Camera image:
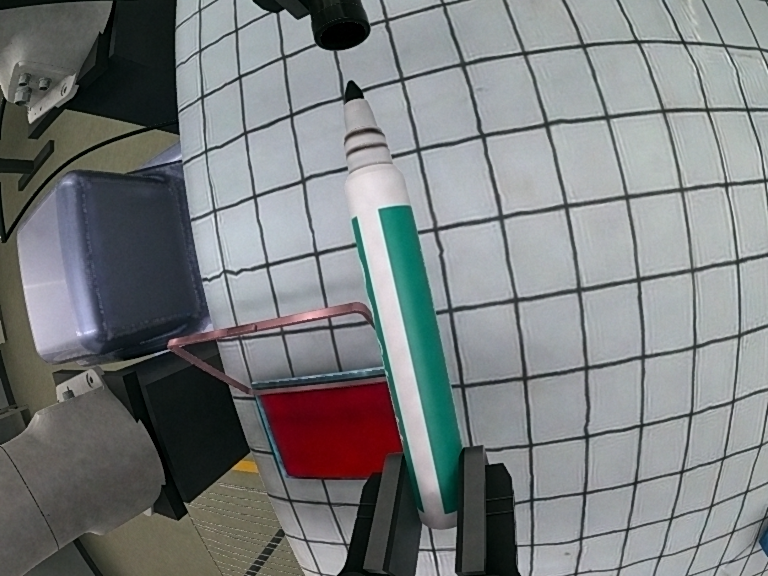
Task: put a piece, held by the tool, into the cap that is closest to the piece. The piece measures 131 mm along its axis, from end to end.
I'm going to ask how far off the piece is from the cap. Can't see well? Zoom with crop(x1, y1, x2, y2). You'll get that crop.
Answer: crop(240, 0, 420, 180)
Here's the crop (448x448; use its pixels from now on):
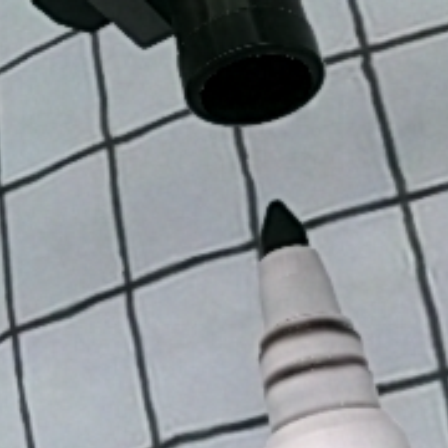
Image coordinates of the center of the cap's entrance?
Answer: (256, 89)
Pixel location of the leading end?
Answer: (274, 202)
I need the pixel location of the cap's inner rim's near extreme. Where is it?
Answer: (248, 57)
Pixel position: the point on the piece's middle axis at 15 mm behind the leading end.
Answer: (301, 312)
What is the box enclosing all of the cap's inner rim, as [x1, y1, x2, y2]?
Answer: [200, 55, 312, 121]
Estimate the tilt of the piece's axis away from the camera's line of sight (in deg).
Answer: 59°
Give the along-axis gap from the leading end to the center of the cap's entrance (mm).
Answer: 11.4 mm
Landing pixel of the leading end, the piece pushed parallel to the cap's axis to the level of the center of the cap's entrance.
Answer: (255, 126)
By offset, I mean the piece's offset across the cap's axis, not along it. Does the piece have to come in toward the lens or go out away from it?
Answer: in
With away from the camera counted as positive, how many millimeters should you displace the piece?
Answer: -7.7 mm
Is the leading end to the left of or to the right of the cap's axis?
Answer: Left
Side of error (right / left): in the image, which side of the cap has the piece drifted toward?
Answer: Left
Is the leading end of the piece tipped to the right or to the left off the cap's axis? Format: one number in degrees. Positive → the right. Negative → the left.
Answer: 0
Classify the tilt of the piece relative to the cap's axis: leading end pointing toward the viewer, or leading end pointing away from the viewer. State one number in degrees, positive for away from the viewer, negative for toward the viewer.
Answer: 2
